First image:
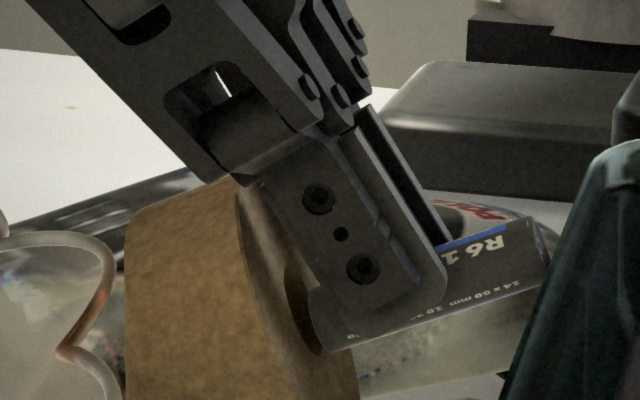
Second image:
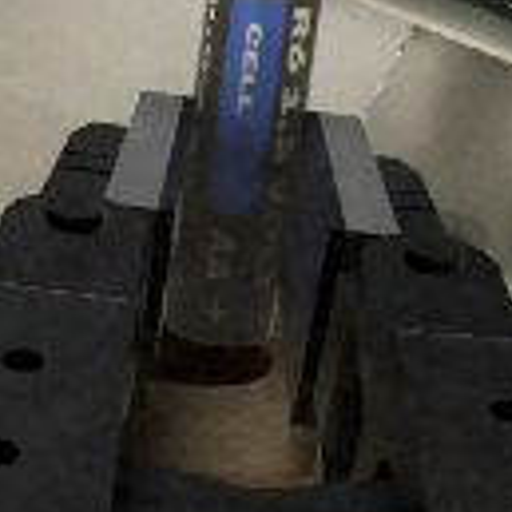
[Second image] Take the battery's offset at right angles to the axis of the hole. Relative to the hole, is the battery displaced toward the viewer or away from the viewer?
Away from the viewer

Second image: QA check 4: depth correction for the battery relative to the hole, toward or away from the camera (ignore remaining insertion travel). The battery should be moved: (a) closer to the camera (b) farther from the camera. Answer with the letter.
a

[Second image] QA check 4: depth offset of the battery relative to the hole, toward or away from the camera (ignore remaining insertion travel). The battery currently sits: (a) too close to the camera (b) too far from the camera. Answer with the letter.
b

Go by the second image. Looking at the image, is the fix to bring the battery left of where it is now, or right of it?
The fix is to bring it left.

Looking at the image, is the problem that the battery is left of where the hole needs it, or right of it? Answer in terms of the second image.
It's right of it.

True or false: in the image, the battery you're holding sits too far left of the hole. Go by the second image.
False
